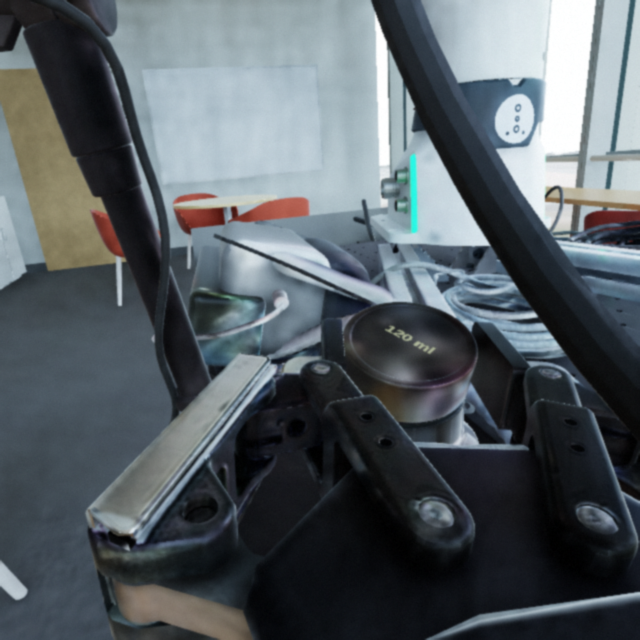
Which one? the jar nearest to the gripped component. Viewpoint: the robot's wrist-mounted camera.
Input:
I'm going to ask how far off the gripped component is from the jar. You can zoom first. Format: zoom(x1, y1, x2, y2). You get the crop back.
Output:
zoom(290, 300, 520, 530)
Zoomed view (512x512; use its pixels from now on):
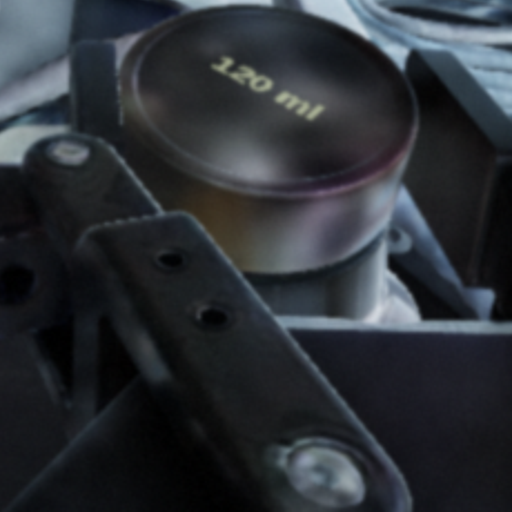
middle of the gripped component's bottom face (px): (252, 163)
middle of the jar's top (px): (251, 207)
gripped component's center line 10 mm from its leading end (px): (260, 117)
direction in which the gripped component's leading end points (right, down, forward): [-0.03, 0.81, 0.58]
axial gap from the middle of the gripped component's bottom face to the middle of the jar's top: 8.8 mm
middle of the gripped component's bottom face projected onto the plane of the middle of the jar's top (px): (252, 209)

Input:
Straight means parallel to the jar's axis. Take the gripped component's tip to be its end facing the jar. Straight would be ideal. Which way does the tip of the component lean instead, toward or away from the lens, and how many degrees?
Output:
Away from the lens, 15°

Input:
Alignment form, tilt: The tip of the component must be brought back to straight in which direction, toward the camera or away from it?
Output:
The tip must be brought back 15° toward the camera.

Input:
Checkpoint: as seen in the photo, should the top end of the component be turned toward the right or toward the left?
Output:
left
